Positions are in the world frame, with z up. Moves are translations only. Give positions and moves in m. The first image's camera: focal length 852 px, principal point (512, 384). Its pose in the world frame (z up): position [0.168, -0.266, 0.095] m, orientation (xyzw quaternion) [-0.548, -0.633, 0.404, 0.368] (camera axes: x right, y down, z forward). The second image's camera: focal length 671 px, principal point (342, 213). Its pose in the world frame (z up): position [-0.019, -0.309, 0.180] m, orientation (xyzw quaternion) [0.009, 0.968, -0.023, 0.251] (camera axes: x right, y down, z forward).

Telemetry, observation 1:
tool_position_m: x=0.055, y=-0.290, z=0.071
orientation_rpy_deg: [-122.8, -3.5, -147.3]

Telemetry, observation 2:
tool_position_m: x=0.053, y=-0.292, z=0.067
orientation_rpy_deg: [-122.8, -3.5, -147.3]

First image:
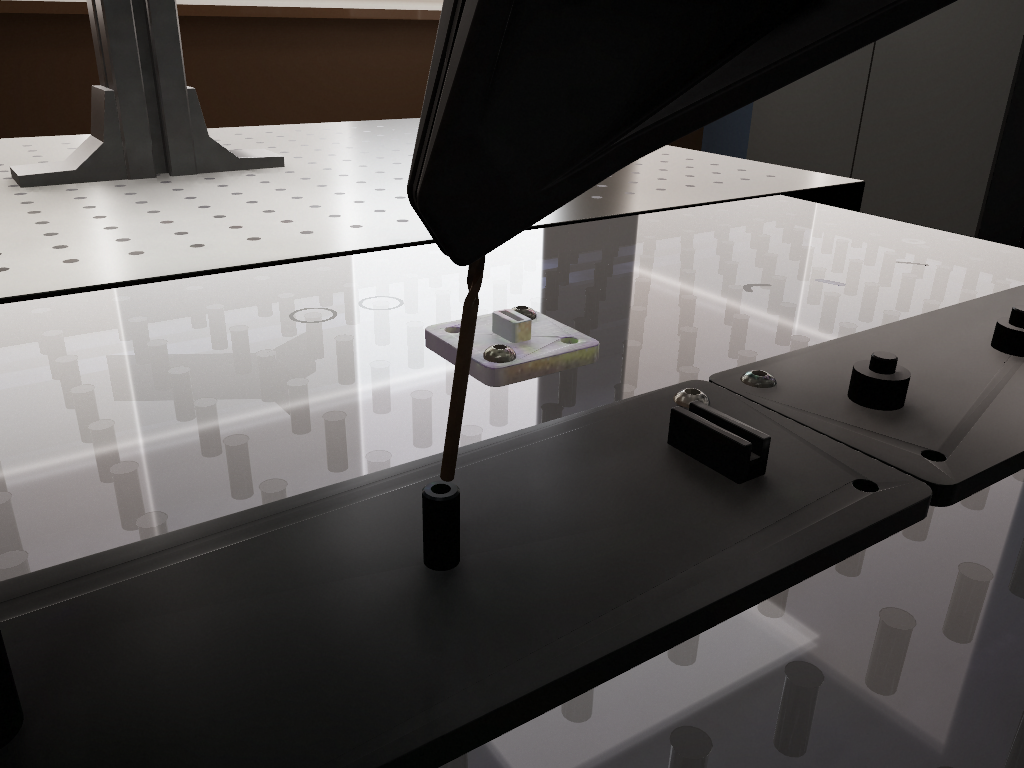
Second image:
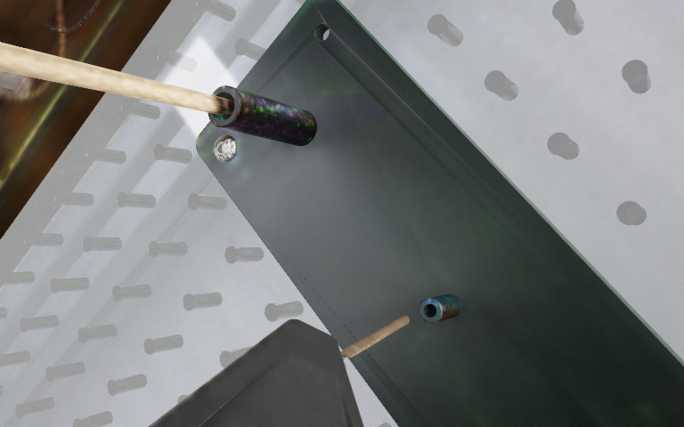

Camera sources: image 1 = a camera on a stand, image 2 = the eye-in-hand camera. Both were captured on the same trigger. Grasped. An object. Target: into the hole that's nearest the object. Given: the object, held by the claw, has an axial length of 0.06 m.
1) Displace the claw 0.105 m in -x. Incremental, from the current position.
x=-0.105, y=0.000, z=0.000
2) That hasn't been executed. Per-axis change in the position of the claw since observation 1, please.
x=-0.002, y=-0.002, z=-0.004
